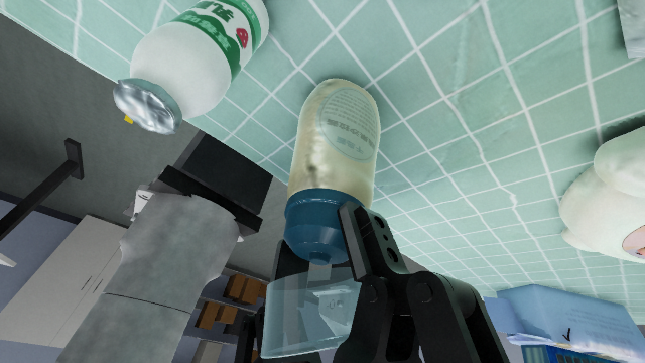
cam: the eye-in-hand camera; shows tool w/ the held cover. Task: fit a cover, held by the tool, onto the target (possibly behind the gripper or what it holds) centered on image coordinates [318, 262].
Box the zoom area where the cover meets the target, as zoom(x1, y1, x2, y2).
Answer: zoom(240, 190, 410, 360)
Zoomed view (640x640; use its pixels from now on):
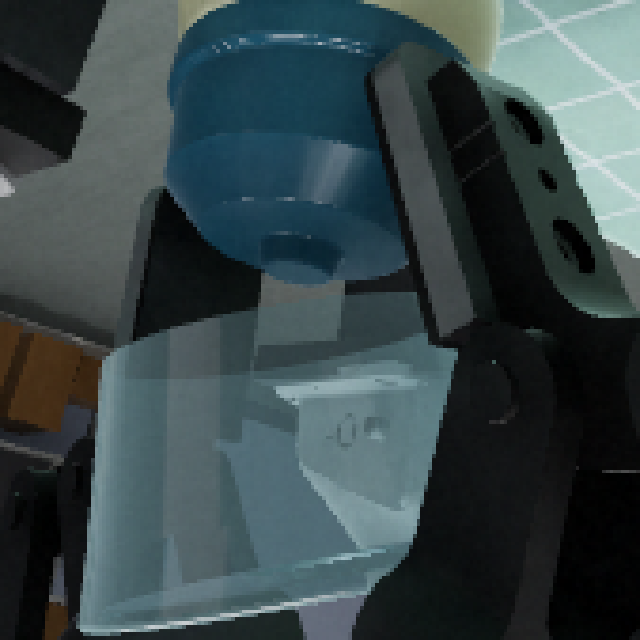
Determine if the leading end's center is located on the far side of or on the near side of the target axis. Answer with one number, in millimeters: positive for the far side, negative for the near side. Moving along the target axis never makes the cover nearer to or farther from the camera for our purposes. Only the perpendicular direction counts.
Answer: 0
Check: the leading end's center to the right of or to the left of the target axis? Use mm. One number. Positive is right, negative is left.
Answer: 0
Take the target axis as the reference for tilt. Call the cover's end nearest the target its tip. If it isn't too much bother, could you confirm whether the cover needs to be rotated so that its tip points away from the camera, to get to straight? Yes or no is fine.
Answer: Yes
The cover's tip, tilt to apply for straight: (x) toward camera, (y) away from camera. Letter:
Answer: y
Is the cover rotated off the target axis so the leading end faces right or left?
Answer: left
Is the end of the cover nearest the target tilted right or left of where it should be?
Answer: left
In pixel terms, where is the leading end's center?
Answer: [287, 339]
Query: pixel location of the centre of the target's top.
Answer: [295, 274]
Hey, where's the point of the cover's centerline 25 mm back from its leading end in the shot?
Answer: [318, 567]
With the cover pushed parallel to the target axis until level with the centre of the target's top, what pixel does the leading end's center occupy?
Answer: [298, 274]
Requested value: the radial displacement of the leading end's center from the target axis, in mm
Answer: 0 mm
